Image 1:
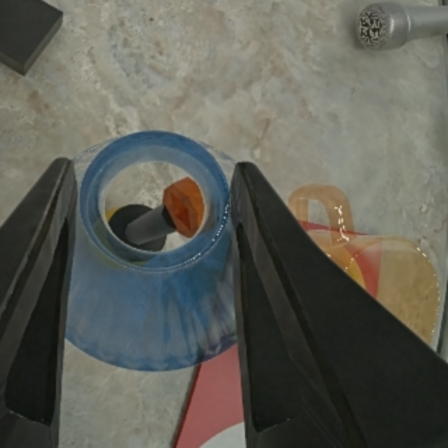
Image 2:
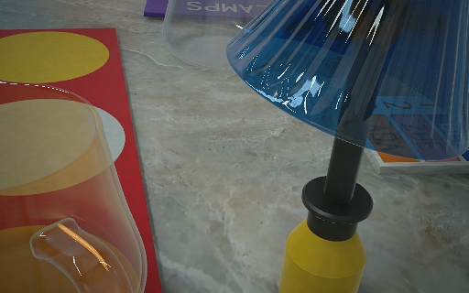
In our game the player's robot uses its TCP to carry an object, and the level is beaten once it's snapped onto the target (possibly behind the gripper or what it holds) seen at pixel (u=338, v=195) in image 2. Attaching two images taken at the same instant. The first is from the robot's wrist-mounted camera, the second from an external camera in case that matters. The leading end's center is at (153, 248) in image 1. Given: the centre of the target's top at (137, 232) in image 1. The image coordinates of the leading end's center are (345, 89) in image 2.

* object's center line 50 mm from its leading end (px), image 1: (153, 223)
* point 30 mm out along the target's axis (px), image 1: (152, 225)
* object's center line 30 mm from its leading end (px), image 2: (379, 15)
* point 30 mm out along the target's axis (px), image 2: (351, 131)
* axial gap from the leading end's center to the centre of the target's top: 42.4 mm
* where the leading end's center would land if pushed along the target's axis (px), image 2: (327, 179)
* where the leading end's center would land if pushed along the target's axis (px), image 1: (131, 253)

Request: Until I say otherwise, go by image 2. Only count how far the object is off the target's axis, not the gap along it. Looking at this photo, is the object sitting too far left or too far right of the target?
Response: It's sitting too far left.

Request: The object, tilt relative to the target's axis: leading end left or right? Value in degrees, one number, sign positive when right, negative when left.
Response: -12

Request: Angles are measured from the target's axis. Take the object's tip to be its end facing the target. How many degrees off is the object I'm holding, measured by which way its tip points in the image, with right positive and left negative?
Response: -12°

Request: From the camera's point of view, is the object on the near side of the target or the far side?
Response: The far side.

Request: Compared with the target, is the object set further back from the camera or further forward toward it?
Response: Further back

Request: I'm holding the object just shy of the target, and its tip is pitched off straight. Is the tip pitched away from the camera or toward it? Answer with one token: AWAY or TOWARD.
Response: TOWARD

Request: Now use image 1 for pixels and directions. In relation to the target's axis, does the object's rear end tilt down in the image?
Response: no

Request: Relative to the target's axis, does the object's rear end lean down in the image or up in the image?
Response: up
